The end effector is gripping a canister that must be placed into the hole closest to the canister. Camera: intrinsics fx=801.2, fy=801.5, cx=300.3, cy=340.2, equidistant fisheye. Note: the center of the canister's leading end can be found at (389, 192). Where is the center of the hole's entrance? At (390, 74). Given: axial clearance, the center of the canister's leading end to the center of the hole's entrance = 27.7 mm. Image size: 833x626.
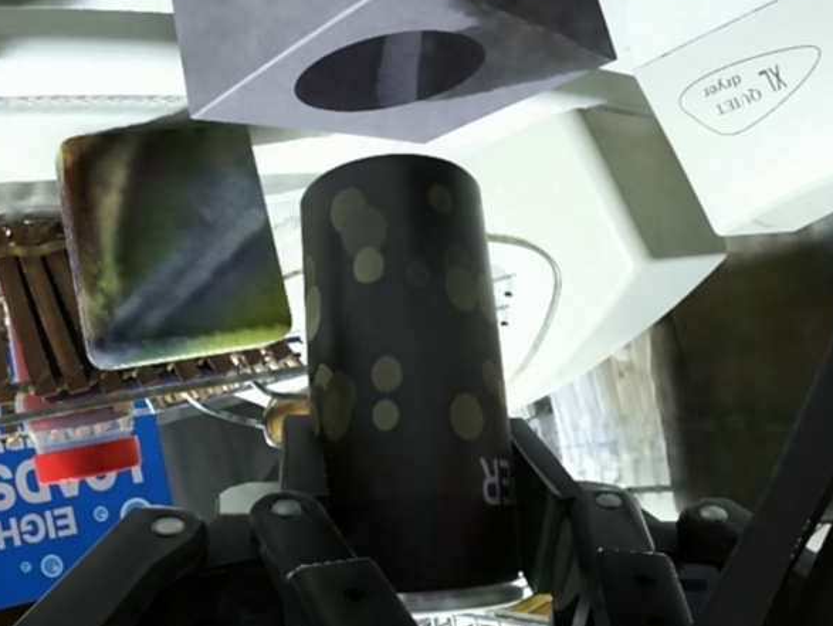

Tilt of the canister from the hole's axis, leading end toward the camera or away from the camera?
Away
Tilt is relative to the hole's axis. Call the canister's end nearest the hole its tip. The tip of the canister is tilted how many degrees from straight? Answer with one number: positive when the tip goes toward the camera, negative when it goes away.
-13°
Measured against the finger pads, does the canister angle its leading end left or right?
Left
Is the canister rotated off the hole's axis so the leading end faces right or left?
Right
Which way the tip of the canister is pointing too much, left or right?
It points too much to the right.
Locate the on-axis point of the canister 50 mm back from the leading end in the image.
(412, 412)
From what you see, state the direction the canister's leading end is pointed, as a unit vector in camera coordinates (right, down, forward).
[-0.06, -0.96, 0.28]
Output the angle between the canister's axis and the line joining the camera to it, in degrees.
64°
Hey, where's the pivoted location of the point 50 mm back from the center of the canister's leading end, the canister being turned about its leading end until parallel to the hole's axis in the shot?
(433, 412)
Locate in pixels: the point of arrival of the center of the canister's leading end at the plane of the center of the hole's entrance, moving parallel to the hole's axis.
(363, 80)
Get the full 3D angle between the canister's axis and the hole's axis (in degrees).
14°
